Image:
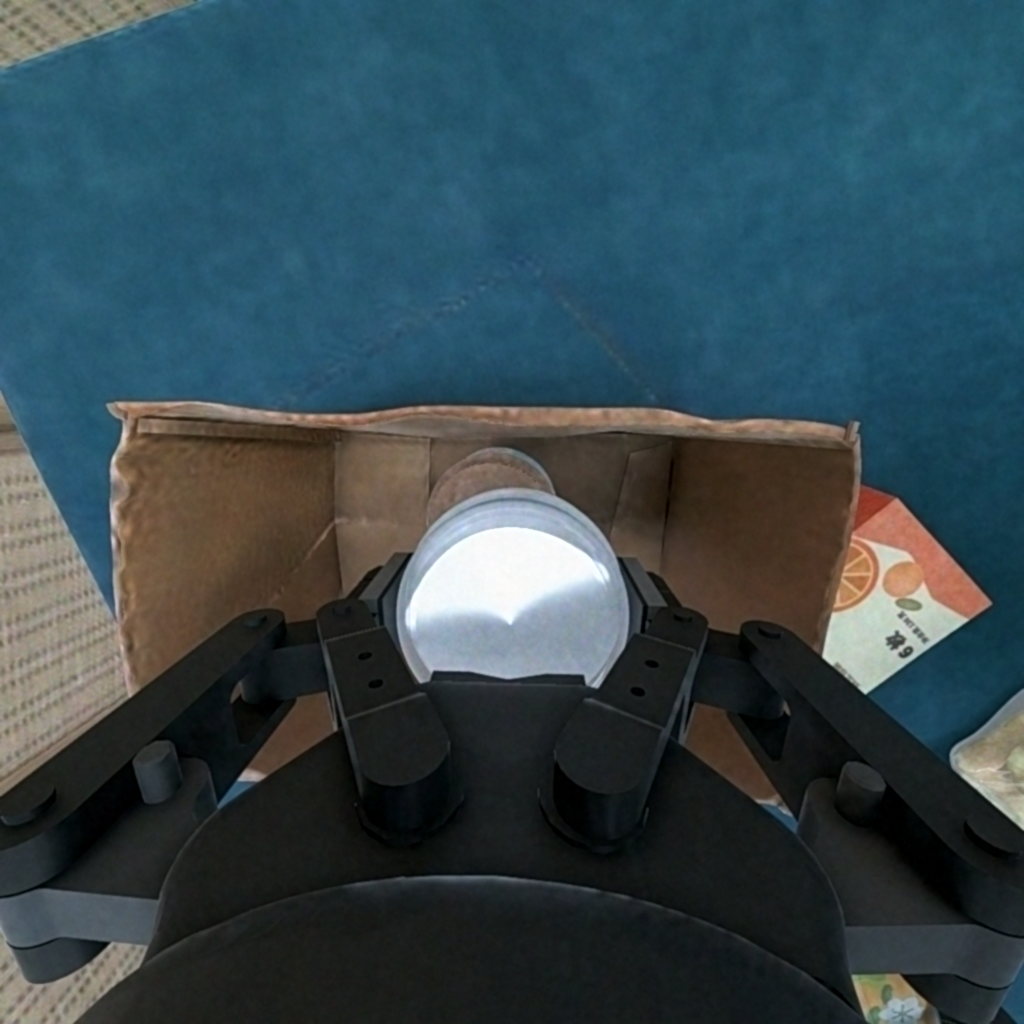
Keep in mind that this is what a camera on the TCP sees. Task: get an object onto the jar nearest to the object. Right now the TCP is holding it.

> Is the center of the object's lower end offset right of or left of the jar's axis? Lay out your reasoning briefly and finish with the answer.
Leading end at x=514, y=587, jar at x=491, y=527
Gap along the axis ≈ 57.4 mm
Pushed straight on, it lands at x=518, y=542
Its miss has a component of 29.7 px right
Scale that way ≈ 2.07 px/mm
Offset = 29.7 / 2.07 = 14.3 mm
Final answer: right
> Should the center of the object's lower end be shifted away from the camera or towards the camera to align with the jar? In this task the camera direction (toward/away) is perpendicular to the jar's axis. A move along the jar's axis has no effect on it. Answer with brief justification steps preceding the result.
Leading end at x=514, y=587, jar at x=491, y=527
Gap along the axis ≈ 57.4 mm
Pushed straight on, it lands at x=518, y=542
Its miss has a component of 9.5 px away from the camera
Scale that way ≈ 2.0 px/mm
Offset = 9.5 / 2.0 = 4.8 mm
Final answer: towards
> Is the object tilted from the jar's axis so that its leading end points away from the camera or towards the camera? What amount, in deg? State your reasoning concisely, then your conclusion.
Leading end at x=514, y=587
30 mm back along its center line: x=511, y=615
If it were straight, that would be at x=511, y=626
The difference has a component of 11.0 px towards the camera
At about 3.22 px/mm, that's 11.0 / 3.22 = 3.4 mm
Its back end leans asin(3.4 / 30) = 7° that way, so its leading end points away from the camera
Final answer: 7 deg away
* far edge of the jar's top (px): x=479, y=586
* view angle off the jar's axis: 15 deg
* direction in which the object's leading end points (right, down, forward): [0.03, -0.09, 0.99]
